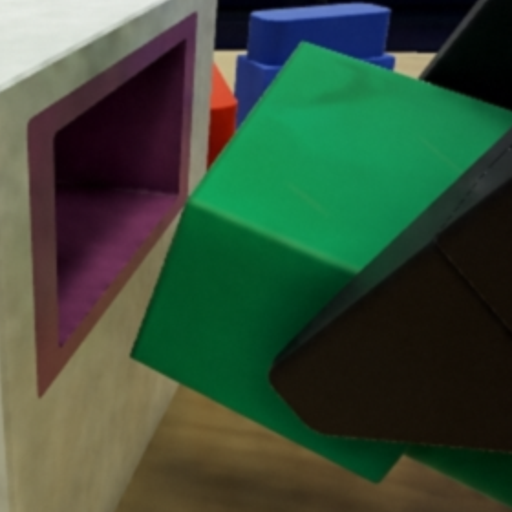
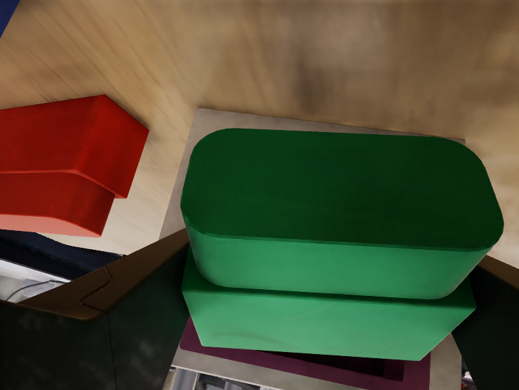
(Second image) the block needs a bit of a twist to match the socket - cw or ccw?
cw
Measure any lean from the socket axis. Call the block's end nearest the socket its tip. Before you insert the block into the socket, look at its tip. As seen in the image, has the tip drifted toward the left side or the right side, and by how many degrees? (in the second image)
The left side, 4.6 degrees
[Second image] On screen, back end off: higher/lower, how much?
Higher, 16.2°
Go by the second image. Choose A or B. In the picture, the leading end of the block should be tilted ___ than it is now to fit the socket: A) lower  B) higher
B
